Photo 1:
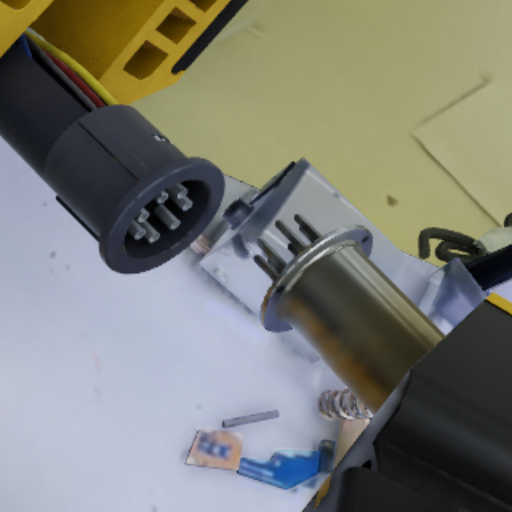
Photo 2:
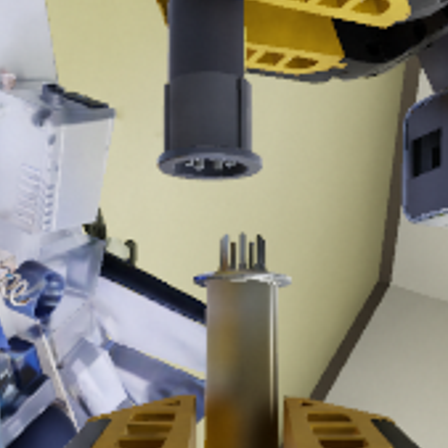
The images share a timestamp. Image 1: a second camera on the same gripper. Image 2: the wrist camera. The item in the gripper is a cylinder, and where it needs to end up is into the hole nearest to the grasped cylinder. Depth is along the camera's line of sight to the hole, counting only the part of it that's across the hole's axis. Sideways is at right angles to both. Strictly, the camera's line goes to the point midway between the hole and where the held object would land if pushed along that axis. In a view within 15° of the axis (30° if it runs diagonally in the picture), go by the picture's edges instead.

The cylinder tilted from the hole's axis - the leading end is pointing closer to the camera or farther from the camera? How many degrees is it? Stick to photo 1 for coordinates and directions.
farther, 3°
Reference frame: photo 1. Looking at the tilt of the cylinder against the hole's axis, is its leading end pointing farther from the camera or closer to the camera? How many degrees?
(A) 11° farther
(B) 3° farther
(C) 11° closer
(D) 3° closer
B
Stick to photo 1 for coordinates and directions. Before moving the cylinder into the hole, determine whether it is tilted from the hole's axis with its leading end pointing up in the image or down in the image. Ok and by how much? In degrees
up, 3°
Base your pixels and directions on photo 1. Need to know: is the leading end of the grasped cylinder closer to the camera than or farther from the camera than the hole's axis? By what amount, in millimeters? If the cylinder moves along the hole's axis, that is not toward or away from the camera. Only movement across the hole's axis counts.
farther, 3.2 mm
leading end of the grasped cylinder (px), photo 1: [277, 237]
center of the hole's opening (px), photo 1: [168, 220]
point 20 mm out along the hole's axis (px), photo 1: [232, 283]
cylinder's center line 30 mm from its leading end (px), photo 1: [371, 335]
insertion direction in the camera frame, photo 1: [-0.73, -0.64, 0.25]
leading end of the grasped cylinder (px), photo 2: [242, 237]
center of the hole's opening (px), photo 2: [210, 168]
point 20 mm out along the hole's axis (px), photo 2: [209, 237]
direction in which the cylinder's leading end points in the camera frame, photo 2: [0.00, -0.98, 0.18]
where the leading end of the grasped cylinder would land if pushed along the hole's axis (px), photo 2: [242, 176]
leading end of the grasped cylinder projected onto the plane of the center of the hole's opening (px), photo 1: [219, 182]
